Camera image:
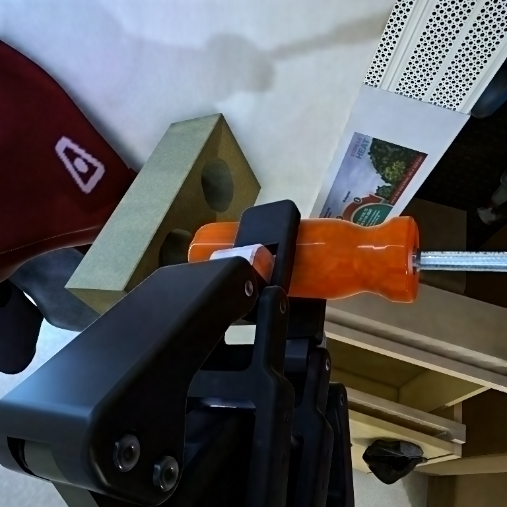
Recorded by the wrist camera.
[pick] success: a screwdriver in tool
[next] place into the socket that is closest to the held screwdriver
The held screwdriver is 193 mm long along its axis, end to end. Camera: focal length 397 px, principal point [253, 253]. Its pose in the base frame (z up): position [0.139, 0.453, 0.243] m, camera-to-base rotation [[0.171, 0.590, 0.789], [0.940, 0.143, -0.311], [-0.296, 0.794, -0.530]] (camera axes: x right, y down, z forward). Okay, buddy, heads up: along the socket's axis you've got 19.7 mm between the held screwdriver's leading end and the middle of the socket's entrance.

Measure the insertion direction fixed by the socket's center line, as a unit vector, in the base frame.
[0.24, -0.97, 0.00]
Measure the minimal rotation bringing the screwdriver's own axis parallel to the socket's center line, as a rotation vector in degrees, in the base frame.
[-1, 0, 0]
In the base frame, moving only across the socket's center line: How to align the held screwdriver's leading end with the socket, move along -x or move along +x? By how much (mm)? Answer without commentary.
7.4 mm +x
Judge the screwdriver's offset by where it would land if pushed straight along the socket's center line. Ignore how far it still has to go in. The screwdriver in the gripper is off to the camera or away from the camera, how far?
To the camera, 8.1 mm.
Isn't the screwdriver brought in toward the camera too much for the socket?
Yes
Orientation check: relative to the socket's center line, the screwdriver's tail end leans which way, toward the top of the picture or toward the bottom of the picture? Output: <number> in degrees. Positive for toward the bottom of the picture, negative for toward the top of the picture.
1
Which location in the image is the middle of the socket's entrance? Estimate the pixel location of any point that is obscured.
[181, 260]
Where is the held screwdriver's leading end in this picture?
[204, 257]
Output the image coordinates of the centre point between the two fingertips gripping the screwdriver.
[290, 236]
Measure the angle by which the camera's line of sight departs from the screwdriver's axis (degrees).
53
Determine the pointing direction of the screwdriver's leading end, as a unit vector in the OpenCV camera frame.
[-0.87, -0.01, 0.50]
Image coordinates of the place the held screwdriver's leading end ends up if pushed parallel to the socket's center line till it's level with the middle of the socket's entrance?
[169, 257]
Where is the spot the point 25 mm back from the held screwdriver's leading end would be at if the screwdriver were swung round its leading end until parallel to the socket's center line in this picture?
[254, 257]
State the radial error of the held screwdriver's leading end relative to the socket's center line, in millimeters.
8.3
